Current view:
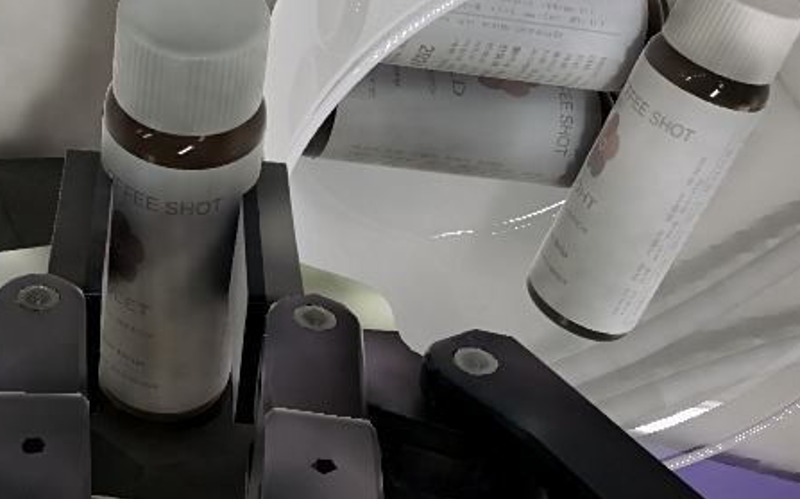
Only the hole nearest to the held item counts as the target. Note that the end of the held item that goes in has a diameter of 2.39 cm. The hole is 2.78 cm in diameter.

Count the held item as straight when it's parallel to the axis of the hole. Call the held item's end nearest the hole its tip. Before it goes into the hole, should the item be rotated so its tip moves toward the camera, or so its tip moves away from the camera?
It should be rotated so its tip moves toward the camera.

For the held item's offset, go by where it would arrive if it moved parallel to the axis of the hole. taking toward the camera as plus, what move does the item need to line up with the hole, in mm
-4.3 mm

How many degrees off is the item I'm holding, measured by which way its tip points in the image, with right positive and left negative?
9°

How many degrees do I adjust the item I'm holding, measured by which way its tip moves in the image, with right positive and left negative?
-9°

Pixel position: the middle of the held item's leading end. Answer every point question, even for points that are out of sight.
(161, 371)

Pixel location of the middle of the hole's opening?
(157, 371)

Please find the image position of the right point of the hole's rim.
(230, 399)

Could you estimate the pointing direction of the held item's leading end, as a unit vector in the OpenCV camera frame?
[-0.04, 0.73, 0.69]

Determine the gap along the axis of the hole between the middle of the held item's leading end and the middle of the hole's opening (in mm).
4.1 mm

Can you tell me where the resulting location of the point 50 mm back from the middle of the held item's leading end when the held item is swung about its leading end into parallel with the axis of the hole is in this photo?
(247, 138)

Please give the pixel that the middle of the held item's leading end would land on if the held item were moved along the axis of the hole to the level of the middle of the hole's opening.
(155, 387)
